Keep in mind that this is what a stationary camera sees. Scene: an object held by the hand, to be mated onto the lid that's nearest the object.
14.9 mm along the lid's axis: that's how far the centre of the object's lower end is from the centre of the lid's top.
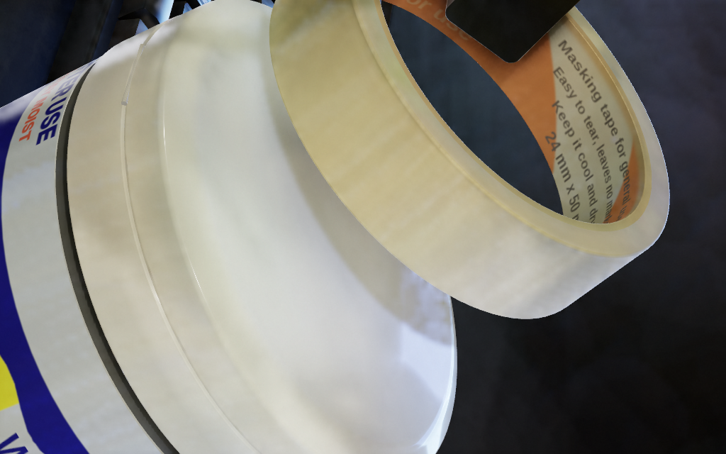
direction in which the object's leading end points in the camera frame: [-0.64, 0.54, 0.55]
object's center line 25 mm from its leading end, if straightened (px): (536, 93)
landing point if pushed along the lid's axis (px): (379, 161)
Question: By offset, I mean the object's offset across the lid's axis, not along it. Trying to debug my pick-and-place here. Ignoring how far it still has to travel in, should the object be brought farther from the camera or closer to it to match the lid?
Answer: Closer
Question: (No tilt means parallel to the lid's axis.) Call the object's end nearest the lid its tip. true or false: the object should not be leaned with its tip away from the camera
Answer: true
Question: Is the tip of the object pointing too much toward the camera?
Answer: No
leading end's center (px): (436, 136)
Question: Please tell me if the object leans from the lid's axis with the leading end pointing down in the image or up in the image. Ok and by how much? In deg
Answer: down, 15 deg
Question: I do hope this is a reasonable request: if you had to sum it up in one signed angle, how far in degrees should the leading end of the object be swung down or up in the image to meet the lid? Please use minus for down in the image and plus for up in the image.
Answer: +15°
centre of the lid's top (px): (341, 222)
